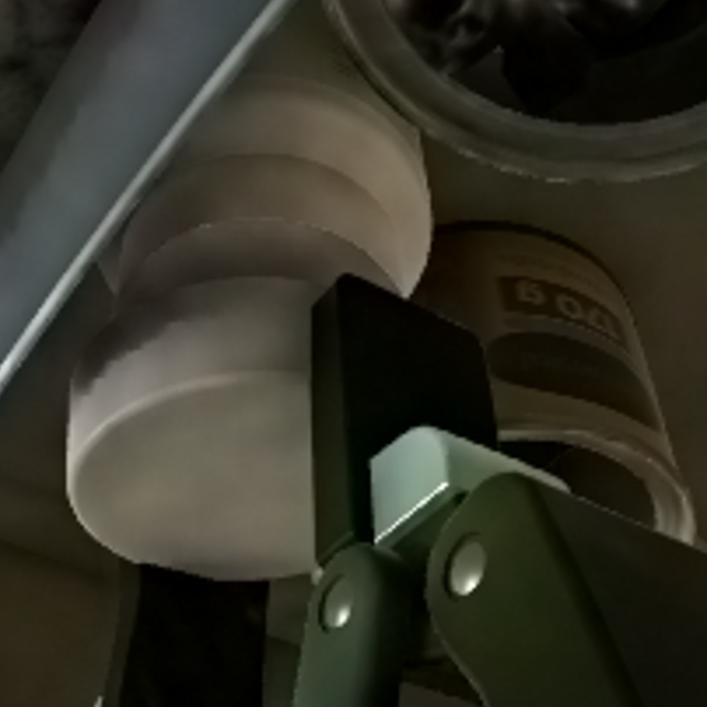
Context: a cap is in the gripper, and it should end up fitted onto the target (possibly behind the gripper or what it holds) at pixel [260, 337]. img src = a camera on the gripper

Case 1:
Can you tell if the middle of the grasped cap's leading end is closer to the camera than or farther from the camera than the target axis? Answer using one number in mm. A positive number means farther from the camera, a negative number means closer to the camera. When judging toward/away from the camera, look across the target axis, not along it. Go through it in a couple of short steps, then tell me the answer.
Leading end at (245, 396), target at (260, 337)
Gap along the axis ≈ 8.2 mm
Pushed straight on, it lands at (246, 353)
Its miss has a component of 15.4 px farther from the camera
Scale that way ≈ 5.23 px/mm
Offset = 15.4 / 5.23 = 2.9 mm
So: 2.9

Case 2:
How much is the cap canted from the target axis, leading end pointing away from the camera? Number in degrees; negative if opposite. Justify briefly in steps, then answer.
Leading end at (245, 396)
10 mm back along its center line: (250, 457)
If it were straight, that would be at (243, 452)
The difference has a component of 5.3 px farther from the camera
At about 5.09 px/mm, that's 5.3 / 5.09 = 1.0 mm
Its rear end leans asin(1.0 / 10) = 6° that way, so its leading end points closer to the camera
So: -6

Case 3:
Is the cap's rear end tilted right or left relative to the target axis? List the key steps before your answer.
Leading end at (245, 396)
10 mm back along its center line: (250, 457)
If it were straight, that would be at (243, 452)
The difference has a component of 6.8 px right
At about 7.8 px/mm, that's 6.8 / 7.8 = 0.9 mm
Its rear end leans asin(0.9 / 10) = 5° that way, so its leading end points left
So: right
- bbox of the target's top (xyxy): [110, 219, 408, 437]
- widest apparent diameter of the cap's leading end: 350 px
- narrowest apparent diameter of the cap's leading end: 215 px
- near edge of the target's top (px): (262, 218)
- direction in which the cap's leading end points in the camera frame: [-0.03, -0.83, 0.56]
